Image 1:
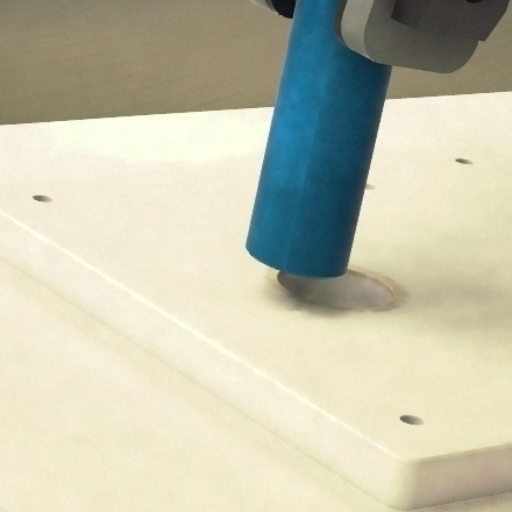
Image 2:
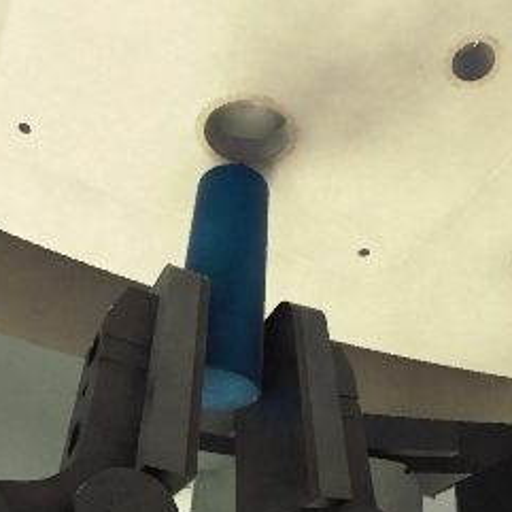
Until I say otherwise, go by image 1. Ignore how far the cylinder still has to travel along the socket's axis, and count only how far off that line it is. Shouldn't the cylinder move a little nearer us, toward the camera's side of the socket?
No

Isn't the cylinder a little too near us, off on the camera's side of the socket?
Yes

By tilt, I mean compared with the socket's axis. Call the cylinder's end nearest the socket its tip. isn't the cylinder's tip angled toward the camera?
yes

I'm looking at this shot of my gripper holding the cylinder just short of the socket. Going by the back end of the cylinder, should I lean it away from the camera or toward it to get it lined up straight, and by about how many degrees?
Toward the camera, 3.6°

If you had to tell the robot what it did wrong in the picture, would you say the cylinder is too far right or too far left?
I'd say it's too far left.

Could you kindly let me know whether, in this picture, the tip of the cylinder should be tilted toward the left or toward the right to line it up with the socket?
The tip should be tilted toward the right.

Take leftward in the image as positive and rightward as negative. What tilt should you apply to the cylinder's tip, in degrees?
-2.7°

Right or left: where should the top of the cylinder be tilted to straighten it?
left
